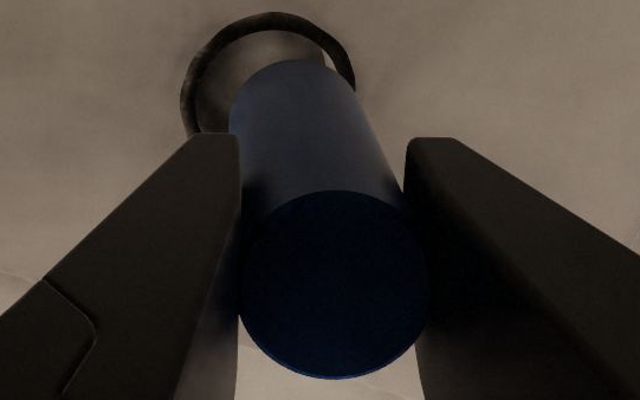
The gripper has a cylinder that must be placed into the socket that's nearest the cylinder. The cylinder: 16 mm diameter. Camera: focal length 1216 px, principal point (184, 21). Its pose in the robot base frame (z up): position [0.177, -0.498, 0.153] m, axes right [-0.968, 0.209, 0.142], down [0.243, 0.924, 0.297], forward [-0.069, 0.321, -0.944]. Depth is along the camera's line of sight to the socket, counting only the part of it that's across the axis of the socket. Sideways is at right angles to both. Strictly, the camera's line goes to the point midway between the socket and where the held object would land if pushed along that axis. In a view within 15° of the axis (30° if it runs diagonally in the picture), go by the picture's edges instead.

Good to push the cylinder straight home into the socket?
Not yet. Tilt the cylinder's tail end 5° right and 11° away from the camera, pivoting on its leading end. Shift the cylinder 1.4 mm left and 1.1 mm towards the camera. Then push it straight in.
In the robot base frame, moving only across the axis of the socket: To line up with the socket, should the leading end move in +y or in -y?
-y
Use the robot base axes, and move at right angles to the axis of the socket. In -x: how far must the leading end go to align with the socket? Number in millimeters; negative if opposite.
-1.6
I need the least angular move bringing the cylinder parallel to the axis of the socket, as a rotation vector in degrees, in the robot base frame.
[-9, -8, 0]
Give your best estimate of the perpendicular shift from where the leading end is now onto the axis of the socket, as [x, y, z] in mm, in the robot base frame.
[1.6, -0.6, 0.0]
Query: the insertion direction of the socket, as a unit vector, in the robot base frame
[0.00, 0.00, -1.00]
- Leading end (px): (295, 124)
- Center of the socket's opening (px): (269, 101)
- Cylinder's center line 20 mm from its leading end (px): (308, 175)
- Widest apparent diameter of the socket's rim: 150 px
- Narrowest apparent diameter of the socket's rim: 136 px
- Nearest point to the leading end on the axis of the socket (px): (281, 122)
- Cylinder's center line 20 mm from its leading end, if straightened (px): (339, 196)
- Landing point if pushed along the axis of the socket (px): (282, 102)
